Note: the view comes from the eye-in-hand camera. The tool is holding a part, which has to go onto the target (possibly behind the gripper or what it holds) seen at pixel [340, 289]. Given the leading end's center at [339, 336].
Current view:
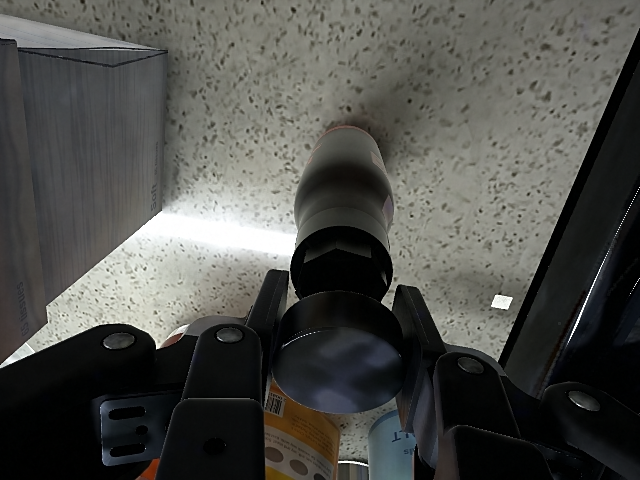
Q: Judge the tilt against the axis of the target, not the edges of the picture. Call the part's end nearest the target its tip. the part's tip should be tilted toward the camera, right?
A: no

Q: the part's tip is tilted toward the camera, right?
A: yes

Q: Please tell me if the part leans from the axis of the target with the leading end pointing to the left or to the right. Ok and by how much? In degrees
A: 0 degrees

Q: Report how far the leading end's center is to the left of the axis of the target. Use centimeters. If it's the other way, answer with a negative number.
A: -0.03

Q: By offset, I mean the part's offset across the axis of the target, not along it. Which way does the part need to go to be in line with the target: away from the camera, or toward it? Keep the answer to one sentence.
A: It needs to go toward the camera.

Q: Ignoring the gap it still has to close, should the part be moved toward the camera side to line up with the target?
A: Yes

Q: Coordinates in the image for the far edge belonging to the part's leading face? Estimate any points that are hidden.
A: [338, 375]

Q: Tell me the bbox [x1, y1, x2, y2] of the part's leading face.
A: [278, 289, 402, 375]

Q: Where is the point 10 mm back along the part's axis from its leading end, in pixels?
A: [338, 367]

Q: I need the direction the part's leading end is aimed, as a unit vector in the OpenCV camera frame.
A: [0.07, -0.55, 0.83]

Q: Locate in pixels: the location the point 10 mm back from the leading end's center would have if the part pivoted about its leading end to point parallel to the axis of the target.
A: [338, 362]

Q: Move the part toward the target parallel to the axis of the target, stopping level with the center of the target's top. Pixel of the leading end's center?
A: [340, 302]
